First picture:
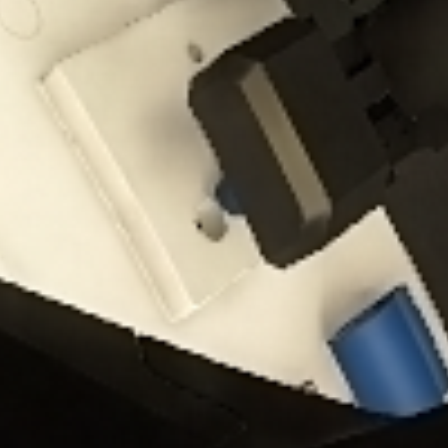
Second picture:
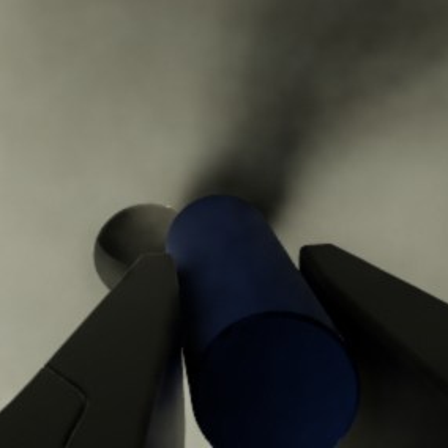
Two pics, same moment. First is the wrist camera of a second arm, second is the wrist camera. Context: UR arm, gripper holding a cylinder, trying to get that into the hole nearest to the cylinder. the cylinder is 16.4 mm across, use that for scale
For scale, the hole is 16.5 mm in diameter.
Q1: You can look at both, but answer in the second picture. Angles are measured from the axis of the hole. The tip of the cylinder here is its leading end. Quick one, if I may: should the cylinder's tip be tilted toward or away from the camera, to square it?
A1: Toward
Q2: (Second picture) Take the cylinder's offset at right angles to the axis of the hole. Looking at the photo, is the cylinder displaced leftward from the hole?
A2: No
